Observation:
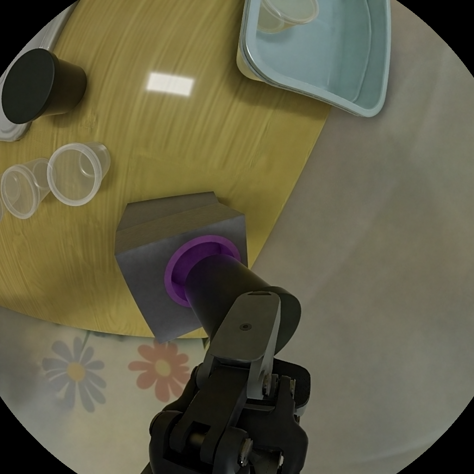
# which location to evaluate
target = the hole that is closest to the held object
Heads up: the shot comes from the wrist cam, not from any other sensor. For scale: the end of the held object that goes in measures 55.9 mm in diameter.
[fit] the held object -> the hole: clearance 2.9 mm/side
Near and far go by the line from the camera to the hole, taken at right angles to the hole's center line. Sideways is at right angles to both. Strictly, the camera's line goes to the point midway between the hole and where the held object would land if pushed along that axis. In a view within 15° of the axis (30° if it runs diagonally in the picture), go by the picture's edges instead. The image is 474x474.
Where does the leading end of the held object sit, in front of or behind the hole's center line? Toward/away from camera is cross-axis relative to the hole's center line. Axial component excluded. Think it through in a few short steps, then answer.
Leading end at (214, 282), hole at (205, 274)
Gap along the axis ≈ 6.7 mm
Pushed straight in, it lands at (211, 278)
Its miss has a component of 6.8 px away from the viewer
Scale that way ≈ 0.86 px/mm
Offset = 6.8 / 0.86 = 7.9 mm
So: behind
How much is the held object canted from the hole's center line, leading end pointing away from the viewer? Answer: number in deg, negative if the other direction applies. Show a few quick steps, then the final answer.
Leading end at (214, 282)
30 mm back along its center line: (230, 300)
If it were straight, that would be at (231, 302)
The difference has a component of 2.3 px toward the viewer
At about 0.84 px/mm, that's 2.3 / 0.84 = 2.7 mm
Its rear end leans asin(2.7 / 30) = 5° that way, so its leading end points away from the viewer
So: 5
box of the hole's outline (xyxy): [171, 241, 235, 302]
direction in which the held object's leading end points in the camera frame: [-0.49, -0.28, 0.83]
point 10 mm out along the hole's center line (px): (210, 280)
